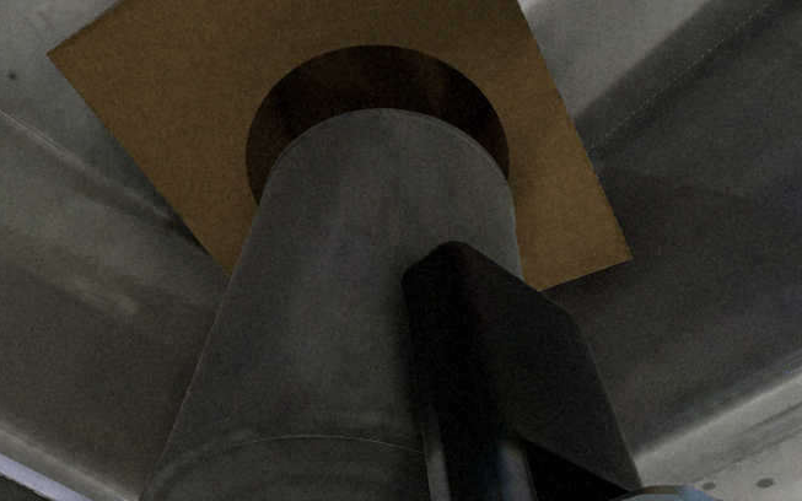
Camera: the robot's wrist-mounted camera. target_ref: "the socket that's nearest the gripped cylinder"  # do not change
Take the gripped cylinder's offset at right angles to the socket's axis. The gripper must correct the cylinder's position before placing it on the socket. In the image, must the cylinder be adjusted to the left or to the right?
To the left
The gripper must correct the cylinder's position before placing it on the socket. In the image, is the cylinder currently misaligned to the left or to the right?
To the right
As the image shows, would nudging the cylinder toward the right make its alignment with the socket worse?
Yes
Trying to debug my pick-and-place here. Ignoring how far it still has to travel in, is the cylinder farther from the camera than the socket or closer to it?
Farther
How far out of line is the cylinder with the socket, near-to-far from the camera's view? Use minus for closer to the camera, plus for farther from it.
+6.5 mm
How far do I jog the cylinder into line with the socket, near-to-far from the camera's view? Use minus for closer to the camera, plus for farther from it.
-6.5 mm
